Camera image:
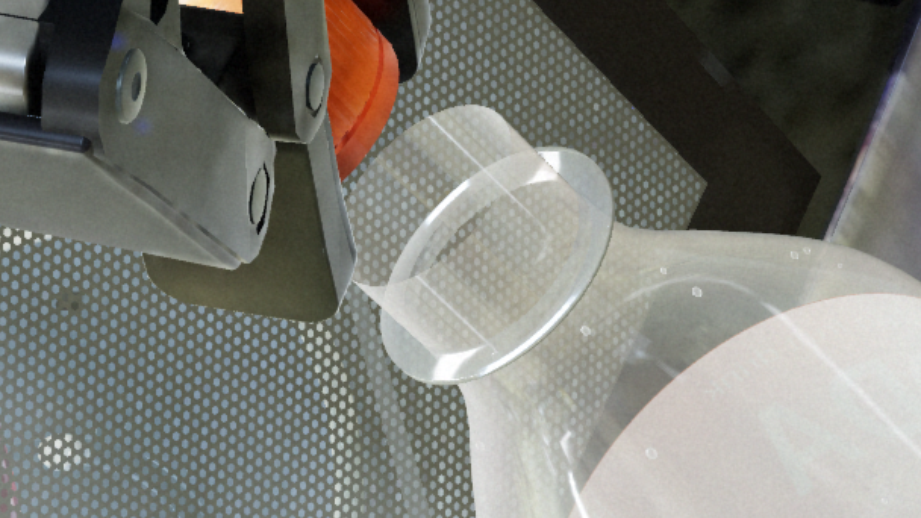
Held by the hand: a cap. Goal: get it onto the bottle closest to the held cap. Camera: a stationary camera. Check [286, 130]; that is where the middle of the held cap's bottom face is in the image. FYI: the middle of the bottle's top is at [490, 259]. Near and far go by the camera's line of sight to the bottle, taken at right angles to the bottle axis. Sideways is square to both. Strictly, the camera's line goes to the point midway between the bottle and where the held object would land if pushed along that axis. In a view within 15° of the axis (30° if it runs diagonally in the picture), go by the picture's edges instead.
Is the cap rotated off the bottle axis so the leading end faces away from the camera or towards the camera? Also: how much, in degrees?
2° away
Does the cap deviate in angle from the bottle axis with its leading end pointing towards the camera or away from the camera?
Away
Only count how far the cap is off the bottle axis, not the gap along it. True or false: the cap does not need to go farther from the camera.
False
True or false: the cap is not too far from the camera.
True
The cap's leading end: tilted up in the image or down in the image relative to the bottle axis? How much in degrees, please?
3° down
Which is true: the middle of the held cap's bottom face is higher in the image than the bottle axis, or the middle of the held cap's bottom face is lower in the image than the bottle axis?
Lower
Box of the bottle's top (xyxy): [378, 143, 607, 378]
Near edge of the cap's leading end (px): [341, 183]
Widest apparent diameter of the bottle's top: 282 px
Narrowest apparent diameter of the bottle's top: 161 px
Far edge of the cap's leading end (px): [235, 81]
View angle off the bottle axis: 55°
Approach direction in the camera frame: [0.64, 0.54, 0.55]
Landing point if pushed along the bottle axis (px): [474, 305]
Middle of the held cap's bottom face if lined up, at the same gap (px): [304, 82]
